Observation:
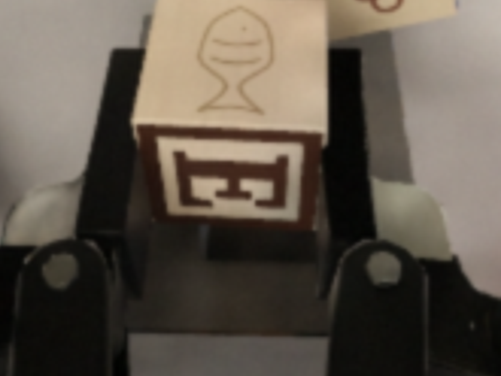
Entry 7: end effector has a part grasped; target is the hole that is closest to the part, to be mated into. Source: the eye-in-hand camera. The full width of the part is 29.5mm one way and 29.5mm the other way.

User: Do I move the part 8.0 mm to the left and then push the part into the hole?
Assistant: Not yet. That move goes the wrong way. Shift the part 8.0 mm to the right. Then push it straight in.
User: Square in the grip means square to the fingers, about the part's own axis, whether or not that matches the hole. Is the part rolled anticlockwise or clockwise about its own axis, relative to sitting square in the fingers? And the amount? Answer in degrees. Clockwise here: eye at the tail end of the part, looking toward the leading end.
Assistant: clockwise, 2 degrees
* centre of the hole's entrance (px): [280, 190]
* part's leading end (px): [238, 159]
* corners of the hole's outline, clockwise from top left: [207, 128], [354, 129], [365, 263], [196, 260]
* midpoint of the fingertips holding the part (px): [237, 80]
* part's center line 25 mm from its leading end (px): [236, 72]
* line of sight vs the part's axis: 35 degrees
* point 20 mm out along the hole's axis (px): [281, 128]
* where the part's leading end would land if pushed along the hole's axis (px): [240, 193]
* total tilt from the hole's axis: 1 degree
